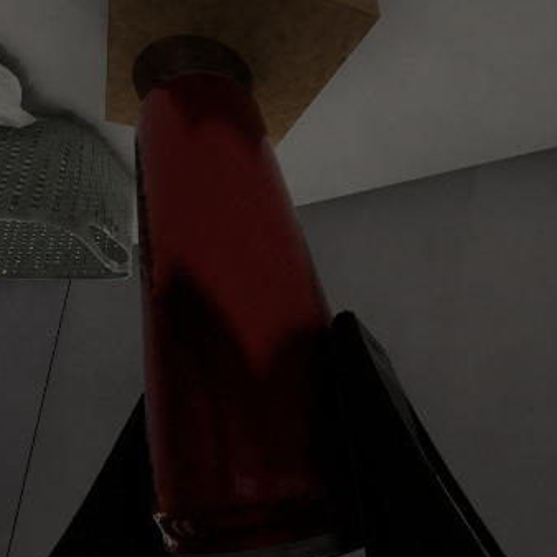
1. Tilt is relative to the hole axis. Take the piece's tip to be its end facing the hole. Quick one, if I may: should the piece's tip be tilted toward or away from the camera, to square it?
Toward
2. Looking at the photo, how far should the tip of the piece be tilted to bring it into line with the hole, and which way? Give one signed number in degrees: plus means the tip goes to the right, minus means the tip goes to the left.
11°
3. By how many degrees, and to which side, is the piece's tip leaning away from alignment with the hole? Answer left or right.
11 degrees, left
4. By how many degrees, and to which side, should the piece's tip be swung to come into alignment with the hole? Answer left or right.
11 degrees, right
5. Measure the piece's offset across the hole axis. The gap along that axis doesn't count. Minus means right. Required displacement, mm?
3.0 mm
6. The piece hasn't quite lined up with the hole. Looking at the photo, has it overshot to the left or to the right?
It has overshot to the right.
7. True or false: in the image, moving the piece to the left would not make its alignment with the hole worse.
True
